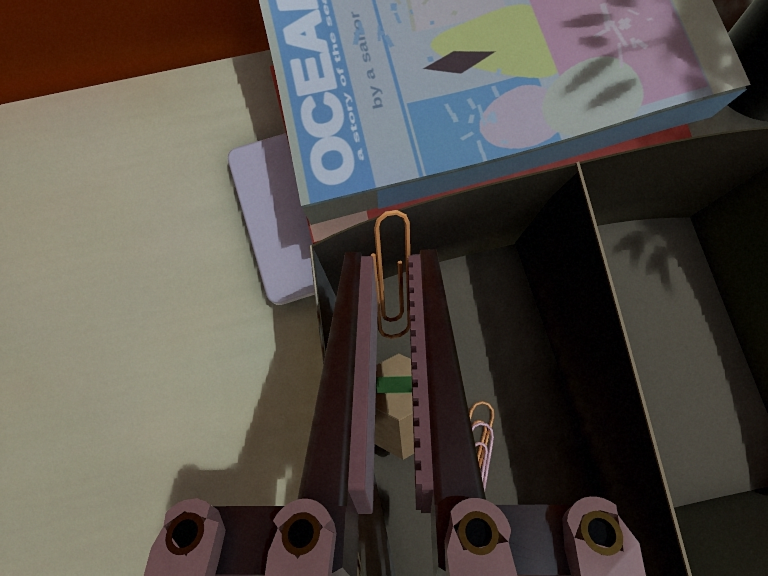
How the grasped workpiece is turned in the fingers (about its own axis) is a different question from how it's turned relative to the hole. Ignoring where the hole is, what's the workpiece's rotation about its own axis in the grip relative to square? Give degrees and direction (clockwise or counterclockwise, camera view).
11.6° counterclockwise
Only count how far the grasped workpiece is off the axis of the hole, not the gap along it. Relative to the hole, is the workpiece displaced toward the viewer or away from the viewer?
Away from the viewer
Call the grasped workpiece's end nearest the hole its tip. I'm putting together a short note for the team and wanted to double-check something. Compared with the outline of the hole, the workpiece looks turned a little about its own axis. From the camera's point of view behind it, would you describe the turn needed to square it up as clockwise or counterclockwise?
Clockwise
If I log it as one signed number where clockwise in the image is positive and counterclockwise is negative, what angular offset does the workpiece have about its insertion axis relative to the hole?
-12.2°
